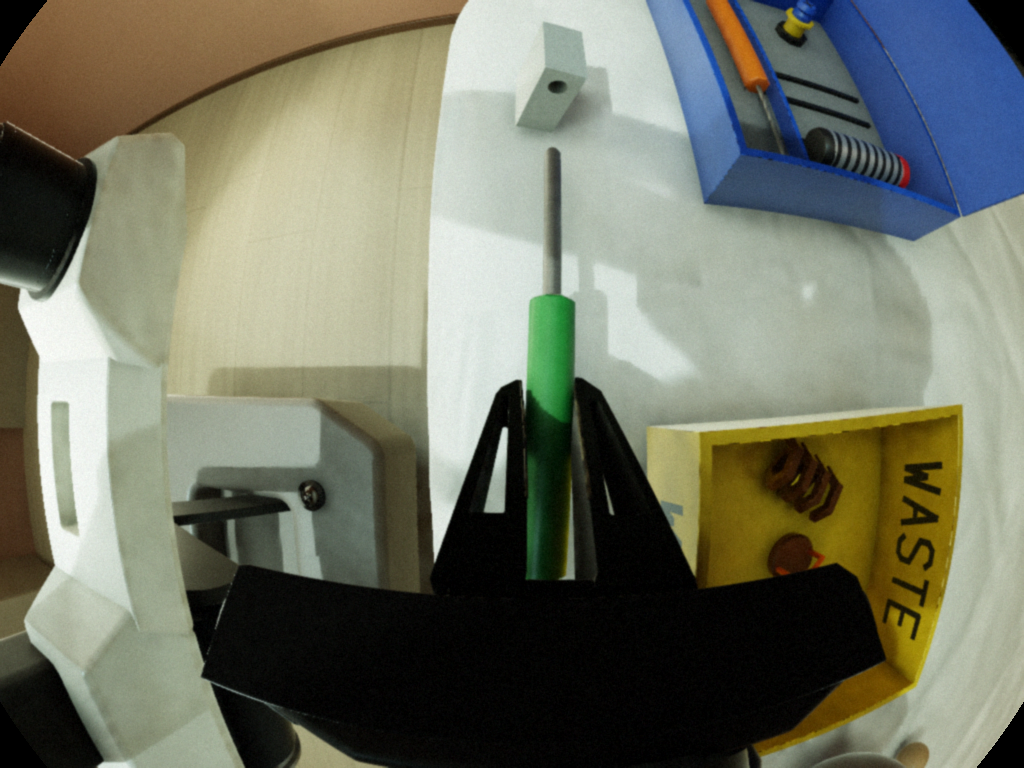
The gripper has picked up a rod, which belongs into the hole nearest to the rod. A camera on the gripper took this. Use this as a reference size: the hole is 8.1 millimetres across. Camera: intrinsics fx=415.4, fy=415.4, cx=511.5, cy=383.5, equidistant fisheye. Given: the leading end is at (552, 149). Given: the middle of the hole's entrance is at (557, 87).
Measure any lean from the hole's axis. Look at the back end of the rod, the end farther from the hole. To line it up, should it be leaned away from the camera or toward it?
Away
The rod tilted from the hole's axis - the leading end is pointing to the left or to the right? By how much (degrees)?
1 degree right
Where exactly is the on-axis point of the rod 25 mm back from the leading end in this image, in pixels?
(552, 204)
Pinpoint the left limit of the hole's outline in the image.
(547, 87)
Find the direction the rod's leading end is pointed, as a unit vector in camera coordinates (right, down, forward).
[0.04, -0.99, 0.13]
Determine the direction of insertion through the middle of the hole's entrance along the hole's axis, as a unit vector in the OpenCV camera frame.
[0.01, -1.00, 0.07]
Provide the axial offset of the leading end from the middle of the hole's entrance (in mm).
34.3
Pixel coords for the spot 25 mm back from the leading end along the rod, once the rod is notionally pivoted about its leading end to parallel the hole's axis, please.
(554, 206)
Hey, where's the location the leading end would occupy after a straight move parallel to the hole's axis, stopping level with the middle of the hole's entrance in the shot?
(549, 87)
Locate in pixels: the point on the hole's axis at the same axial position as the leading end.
(561, 150)
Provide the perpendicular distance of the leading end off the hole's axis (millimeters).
3.3
